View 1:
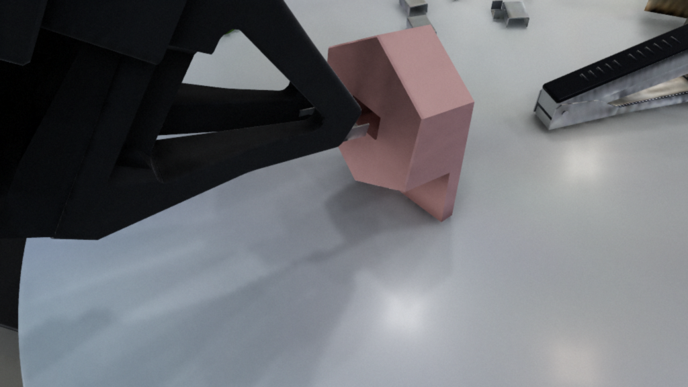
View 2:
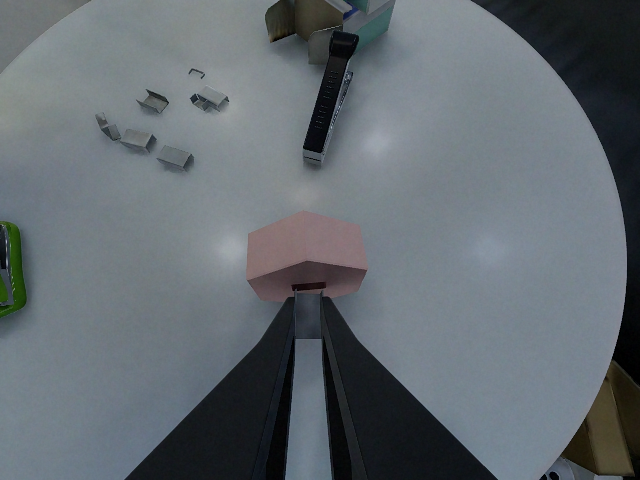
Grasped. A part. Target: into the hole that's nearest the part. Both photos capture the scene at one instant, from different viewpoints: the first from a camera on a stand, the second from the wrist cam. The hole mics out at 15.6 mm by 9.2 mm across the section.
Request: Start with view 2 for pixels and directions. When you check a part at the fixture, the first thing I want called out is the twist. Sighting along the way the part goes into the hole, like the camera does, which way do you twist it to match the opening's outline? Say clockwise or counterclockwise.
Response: counterclockwise
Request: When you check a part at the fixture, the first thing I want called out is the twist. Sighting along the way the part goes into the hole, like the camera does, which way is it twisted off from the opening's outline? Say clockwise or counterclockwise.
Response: clockwise
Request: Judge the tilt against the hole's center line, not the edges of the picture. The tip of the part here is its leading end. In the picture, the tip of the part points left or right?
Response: right
